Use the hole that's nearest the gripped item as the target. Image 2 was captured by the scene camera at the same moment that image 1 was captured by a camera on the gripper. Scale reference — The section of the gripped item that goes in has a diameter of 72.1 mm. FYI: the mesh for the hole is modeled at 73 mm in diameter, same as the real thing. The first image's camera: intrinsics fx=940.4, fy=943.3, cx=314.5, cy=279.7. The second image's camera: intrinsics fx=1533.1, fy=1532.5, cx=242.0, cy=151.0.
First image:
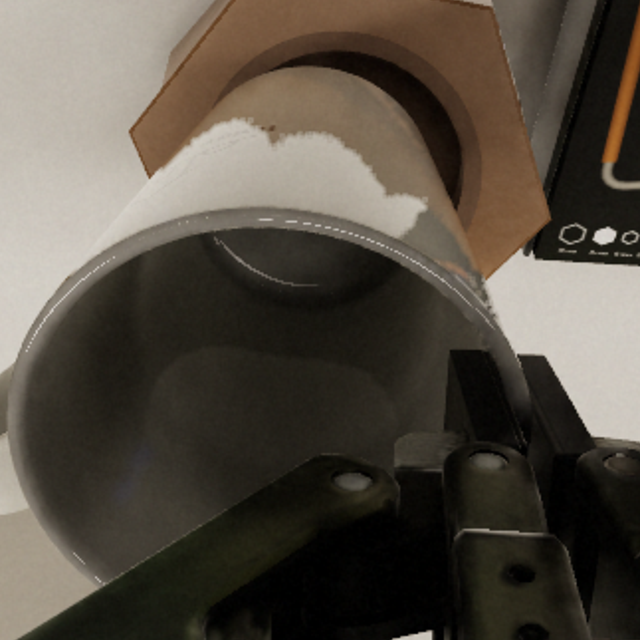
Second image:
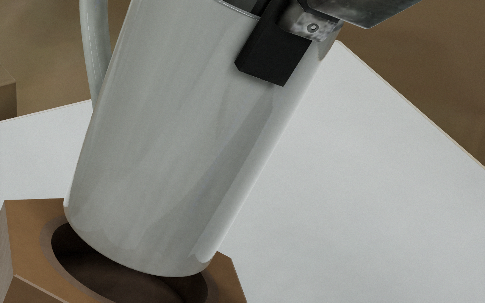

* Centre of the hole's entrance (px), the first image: x=338, y=175
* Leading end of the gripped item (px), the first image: x=309, y=190
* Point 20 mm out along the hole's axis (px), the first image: x=332, y=198
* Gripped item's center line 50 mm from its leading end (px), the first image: x=298, y=262
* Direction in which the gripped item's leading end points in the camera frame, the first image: [0.05, -0.42, 0.91]
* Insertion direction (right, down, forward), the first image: [0.11, -0.41, 0.91]
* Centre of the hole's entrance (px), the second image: x=130, y=265
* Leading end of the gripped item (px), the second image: x=138, y=228
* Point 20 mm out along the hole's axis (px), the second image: x=146, y=227
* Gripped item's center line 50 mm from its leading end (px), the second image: x=180, y=134
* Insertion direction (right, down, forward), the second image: [-0.38, 0.85, 0.36]
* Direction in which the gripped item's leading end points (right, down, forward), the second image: [-0.39, 0.82, 0.42]
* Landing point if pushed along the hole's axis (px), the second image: x=126, y=256
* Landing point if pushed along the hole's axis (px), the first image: x=314, y=174
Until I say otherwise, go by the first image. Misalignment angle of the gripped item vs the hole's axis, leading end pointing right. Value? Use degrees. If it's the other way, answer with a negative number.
-4
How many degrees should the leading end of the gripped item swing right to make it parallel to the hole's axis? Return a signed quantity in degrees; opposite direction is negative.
4
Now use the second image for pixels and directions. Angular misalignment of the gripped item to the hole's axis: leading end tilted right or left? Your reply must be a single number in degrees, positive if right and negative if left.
-1
